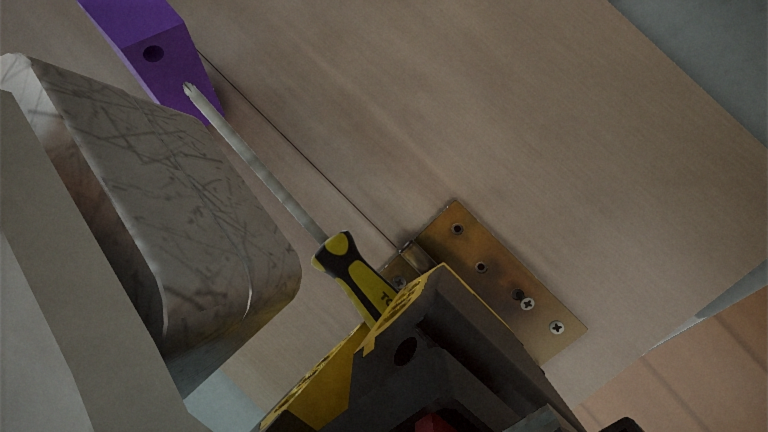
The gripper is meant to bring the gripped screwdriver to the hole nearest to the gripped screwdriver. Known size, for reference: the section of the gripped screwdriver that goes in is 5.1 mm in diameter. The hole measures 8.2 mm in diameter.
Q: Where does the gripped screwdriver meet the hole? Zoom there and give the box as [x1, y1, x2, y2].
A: [110, 20, 230, 140]
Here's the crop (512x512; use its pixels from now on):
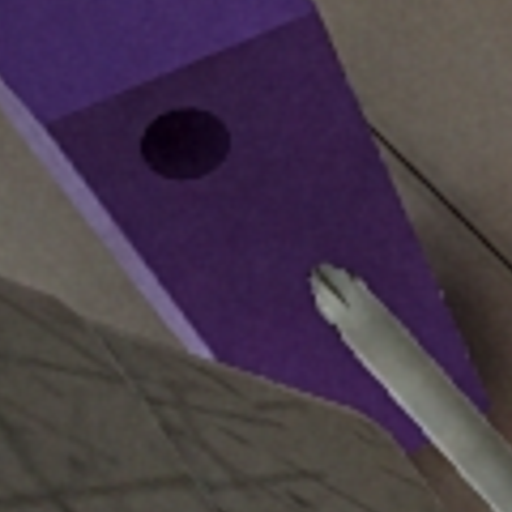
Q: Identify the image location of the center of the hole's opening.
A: [186, 145]
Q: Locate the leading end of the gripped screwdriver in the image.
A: [316, 269]
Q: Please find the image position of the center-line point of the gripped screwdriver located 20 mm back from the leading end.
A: [447, 417]
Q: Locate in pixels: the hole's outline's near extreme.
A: [159, 115]
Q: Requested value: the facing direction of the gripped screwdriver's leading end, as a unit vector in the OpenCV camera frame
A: [-0.67, -0.75, 0.03]
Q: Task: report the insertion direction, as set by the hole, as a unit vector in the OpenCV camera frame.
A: [-0.66, -0.75, 0.04]
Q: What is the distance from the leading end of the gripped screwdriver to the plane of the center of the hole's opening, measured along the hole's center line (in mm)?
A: 16 mm
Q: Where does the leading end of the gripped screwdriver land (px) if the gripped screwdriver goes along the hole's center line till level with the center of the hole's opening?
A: [213, 150]
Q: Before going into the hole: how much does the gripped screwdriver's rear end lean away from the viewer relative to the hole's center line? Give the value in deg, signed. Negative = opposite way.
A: 1
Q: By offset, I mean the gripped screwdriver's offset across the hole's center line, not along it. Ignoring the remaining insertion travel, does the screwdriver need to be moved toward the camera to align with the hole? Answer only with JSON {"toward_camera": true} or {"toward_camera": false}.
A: {"toward_camera": true}
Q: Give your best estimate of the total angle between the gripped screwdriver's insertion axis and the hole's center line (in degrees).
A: 1°
